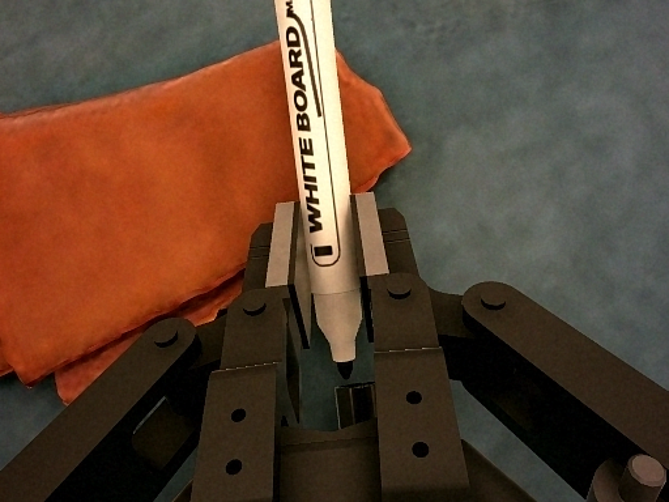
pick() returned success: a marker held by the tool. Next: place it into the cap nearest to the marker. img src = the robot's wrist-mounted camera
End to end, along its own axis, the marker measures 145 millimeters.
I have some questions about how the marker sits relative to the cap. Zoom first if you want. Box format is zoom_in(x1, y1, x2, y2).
zoom_in(290, 270, 440, 420)
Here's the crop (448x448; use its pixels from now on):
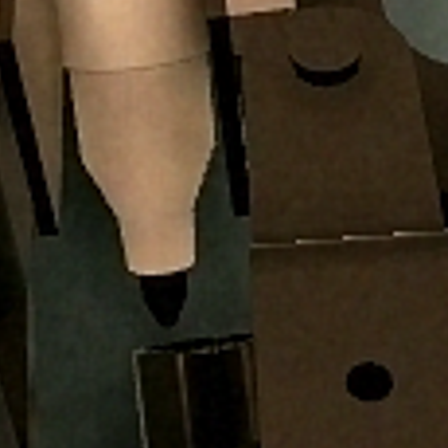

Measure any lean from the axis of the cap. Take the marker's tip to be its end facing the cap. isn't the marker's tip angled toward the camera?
no

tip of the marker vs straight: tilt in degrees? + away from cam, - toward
+16°

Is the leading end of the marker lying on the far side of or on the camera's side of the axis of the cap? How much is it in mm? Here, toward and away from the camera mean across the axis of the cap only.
Hard to tell from this view: probably between 15.0 mm to the camera's side and 7.0 mm to the far side. I'd look again from closer, or from another side.

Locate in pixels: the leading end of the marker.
(168, 325)

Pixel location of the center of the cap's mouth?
(205, 342)

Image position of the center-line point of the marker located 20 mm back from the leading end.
(144, 120)

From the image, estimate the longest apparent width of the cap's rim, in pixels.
130

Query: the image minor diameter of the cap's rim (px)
9

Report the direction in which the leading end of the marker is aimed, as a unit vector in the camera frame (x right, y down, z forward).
[0.12, 0.99, 0.09]

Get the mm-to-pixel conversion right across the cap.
10.0

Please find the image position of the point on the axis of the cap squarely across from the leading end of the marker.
(202, 316)

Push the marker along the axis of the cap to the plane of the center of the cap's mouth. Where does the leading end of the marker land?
(171, 351)

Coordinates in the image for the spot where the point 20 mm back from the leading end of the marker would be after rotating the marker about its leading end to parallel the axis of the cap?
(143, 116)

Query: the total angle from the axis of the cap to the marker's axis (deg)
16
